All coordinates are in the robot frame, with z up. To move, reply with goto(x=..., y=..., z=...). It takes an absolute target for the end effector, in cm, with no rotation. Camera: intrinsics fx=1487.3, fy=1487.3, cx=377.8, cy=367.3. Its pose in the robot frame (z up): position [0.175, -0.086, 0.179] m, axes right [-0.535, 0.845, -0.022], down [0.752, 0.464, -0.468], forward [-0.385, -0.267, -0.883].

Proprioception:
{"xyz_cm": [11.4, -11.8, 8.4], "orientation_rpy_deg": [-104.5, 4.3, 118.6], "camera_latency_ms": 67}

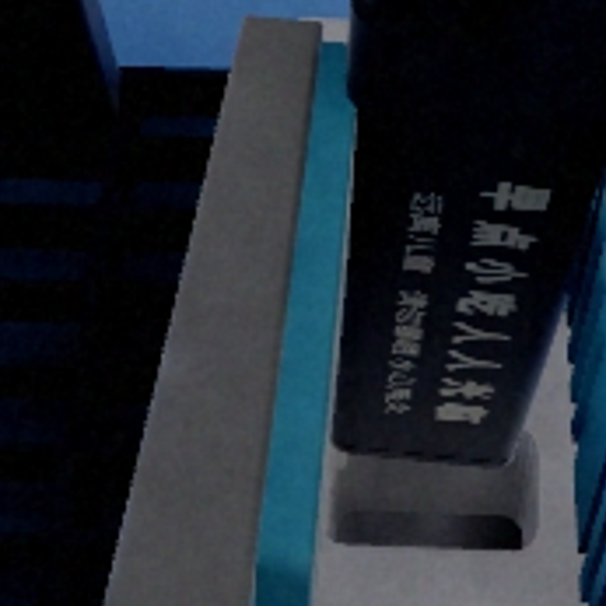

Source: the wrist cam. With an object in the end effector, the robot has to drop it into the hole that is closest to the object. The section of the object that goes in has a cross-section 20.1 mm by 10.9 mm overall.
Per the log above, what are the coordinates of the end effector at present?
[11.4, -11.8, 8.4]
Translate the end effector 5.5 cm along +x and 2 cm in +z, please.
goto(x=16.9, y=-11.8, z=10.4)
